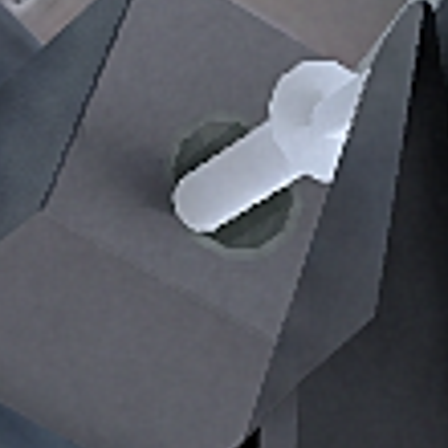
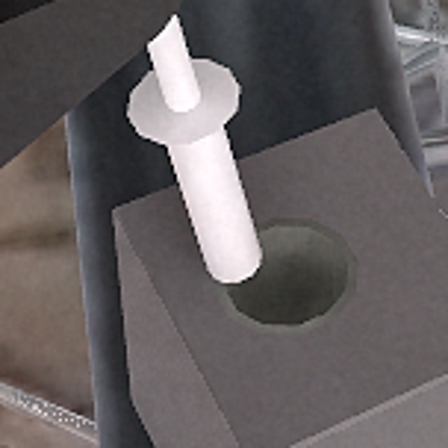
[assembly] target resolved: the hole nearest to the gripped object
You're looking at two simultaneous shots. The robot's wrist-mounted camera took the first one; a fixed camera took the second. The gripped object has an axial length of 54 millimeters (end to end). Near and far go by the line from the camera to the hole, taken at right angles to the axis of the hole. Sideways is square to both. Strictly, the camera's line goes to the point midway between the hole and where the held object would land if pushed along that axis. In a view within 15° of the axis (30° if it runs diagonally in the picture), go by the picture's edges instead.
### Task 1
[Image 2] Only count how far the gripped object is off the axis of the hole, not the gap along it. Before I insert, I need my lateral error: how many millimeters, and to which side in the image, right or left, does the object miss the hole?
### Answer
5 mm, left
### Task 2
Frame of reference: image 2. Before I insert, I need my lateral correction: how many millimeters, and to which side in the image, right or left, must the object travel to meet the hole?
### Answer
5 mm, right
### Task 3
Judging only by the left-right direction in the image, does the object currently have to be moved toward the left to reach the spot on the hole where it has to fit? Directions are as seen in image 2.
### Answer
No
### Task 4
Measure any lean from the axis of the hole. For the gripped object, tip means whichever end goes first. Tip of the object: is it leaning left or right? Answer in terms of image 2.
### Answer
Right.
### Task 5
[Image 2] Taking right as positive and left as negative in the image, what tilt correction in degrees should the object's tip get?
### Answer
-9°
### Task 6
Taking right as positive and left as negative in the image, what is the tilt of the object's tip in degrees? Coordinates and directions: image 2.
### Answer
9°
